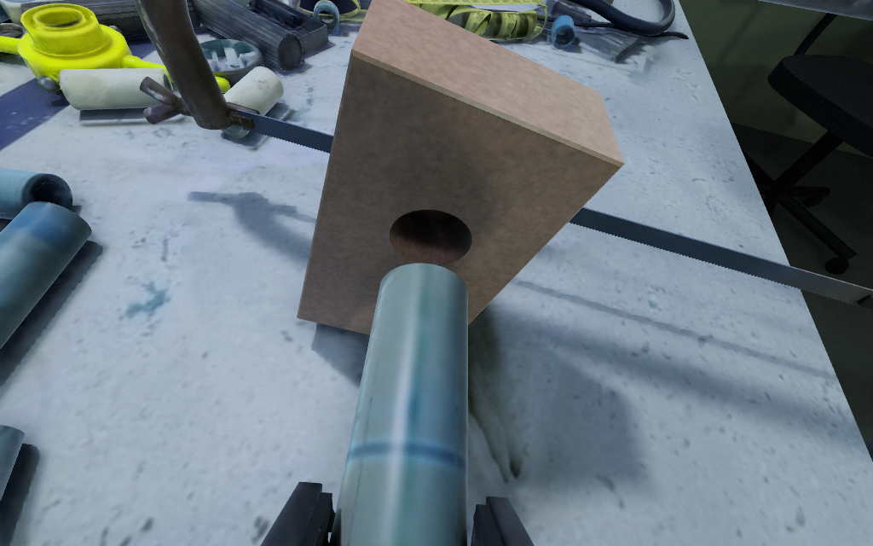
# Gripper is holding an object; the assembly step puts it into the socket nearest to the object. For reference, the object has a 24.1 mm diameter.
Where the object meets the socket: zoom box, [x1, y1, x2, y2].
[240, 46, 740, 546]
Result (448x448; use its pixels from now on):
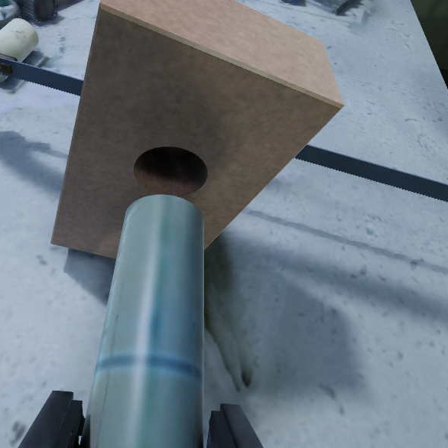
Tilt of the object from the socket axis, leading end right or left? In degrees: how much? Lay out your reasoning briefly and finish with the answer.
Leading end at (164, 220)
50 mm back along its center line: (146, 403)
If it were straight, that would be at (145, 407)
The difference has a component of 0.3 px right
At about 4.61 px/mm, that's 0.3 / 4.61 = 0.1 mm
Its tail end leans asin(0.1 / 50) = 0° that way
Final answer: 0°
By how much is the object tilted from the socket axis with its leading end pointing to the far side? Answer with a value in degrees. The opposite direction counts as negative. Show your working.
If it were straight, the object would be seen about 56° from end-on
It's seen about 51° from end-on
Its tail end leans 56 - 51 = 5° to the near side, so its leading end points to the far side
Final answer: 5
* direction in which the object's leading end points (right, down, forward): [0.06, -0.75, 0.66]
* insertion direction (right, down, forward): [0.06, -0.80, 0.60]
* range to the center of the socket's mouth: 12.0 cm
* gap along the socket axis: 19.3 mm
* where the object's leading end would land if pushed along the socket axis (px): (169, 173)
